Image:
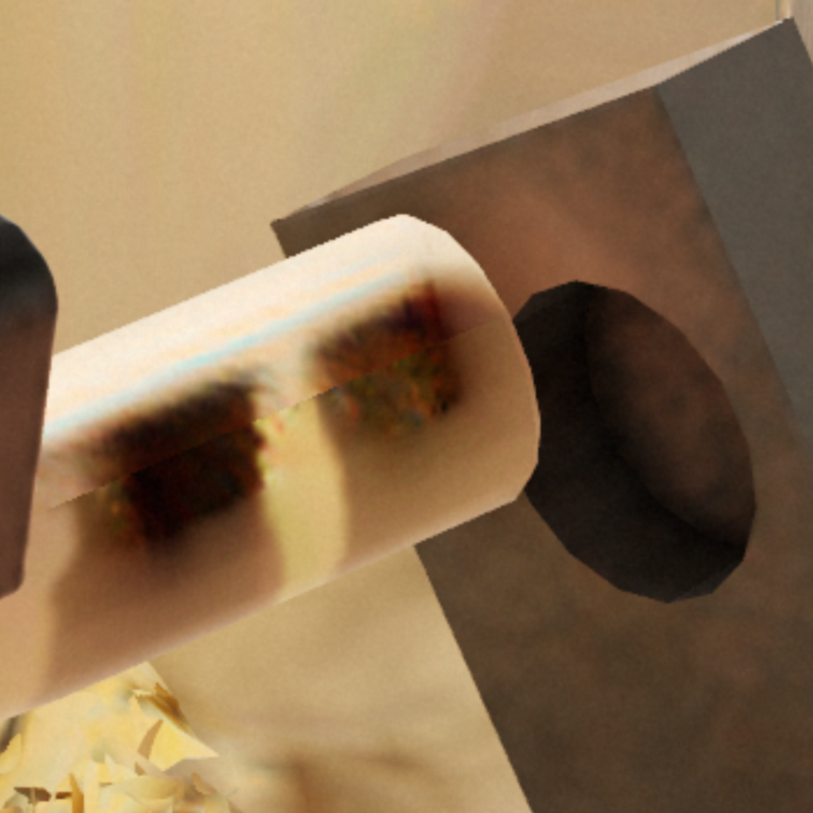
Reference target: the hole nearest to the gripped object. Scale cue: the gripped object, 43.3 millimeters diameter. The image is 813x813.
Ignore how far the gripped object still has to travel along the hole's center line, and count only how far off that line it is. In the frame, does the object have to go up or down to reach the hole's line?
It has to go down in the frame.
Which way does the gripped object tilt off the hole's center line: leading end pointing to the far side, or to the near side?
near side
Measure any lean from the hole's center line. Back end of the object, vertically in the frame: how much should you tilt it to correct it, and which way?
5°, down
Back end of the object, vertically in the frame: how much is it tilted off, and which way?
5°, up
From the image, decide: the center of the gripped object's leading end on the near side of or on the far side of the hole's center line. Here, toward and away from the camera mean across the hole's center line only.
far side
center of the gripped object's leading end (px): (454, 356)
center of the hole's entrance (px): (622, 443)
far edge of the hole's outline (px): (525, 495)
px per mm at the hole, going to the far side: 4.6
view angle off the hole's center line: 49°
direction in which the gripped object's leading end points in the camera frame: [0.79, -0.37, 0.49]
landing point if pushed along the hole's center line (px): (507, 328)
